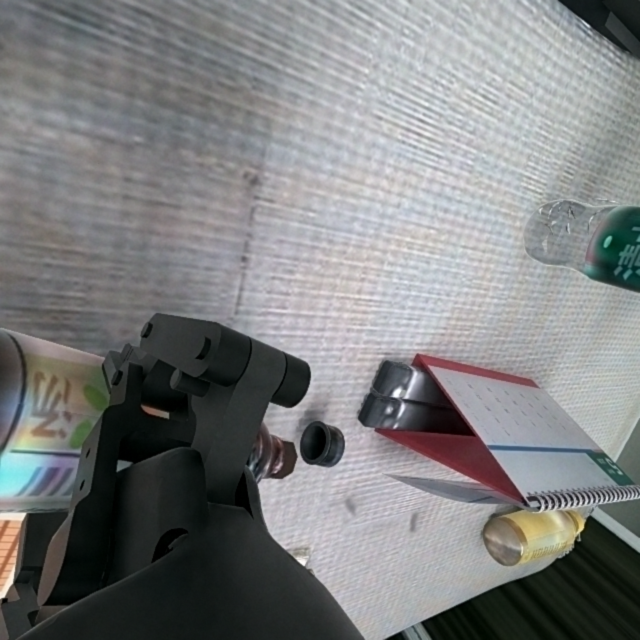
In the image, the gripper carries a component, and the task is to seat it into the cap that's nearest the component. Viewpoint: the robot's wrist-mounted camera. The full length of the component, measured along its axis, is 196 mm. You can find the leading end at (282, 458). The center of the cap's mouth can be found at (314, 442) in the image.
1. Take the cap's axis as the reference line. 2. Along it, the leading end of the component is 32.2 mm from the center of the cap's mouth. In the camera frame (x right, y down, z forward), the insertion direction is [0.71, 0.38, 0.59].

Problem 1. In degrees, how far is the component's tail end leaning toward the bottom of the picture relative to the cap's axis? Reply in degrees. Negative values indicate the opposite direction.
3
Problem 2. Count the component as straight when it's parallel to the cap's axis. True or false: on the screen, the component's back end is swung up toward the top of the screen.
False
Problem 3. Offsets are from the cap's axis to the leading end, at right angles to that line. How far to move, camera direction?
9.6 mm away from the camera.
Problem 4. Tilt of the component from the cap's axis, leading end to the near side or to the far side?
far side
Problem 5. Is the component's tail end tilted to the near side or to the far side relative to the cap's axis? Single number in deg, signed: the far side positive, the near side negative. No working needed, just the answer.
-9
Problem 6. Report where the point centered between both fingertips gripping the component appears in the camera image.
(95, 439)
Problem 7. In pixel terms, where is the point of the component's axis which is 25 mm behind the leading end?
(254, 454)
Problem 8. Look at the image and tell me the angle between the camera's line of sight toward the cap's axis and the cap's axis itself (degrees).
48
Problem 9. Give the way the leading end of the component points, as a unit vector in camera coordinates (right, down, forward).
[0.60, 0.35, 0.72]
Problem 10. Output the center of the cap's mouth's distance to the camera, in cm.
29.9 cm
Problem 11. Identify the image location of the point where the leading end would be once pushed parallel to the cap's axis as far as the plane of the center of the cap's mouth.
(318, 466)
